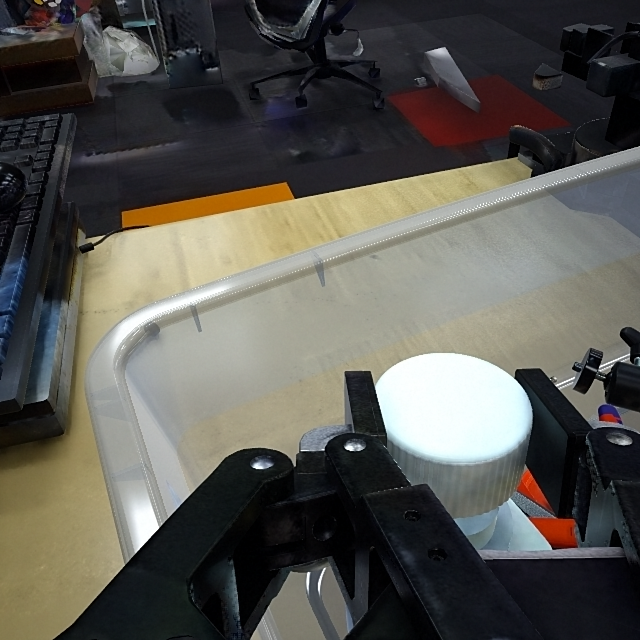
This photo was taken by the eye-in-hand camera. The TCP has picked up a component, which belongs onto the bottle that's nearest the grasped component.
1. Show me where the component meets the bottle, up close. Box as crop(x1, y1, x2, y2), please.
crop(290, 330, 550, 590)
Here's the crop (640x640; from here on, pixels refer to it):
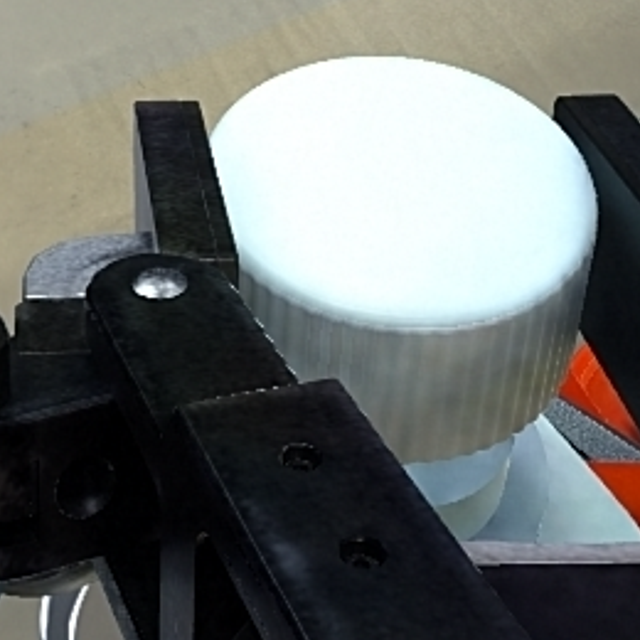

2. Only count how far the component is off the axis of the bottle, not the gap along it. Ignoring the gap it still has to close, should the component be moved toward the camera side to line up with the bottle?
No

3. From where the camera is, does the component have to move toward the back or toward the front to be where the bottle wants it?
back

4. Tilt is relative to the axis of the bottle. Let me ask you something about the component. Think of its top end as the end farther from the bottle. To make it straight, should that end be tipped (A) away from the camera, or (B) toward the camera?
B

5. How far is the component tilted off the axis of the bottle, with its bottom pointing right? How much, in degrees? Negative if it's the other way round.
0.8

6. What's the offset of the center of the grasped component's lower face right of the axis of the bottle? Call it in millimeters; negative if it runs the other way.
-3.2

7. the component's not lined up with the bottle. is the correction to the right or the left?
to the right
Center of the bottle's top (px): [397, 402]
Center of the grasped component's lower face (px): [381, 309]
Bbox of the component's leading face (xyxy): [196, 180, 573, 465]
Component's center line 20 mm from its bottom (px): [394, 176]
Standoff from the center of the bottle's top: 22.8 mm
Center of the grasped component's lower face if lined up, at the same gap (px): [414, 284]
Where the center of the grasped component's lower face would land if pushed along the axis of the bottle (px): [367, 427]
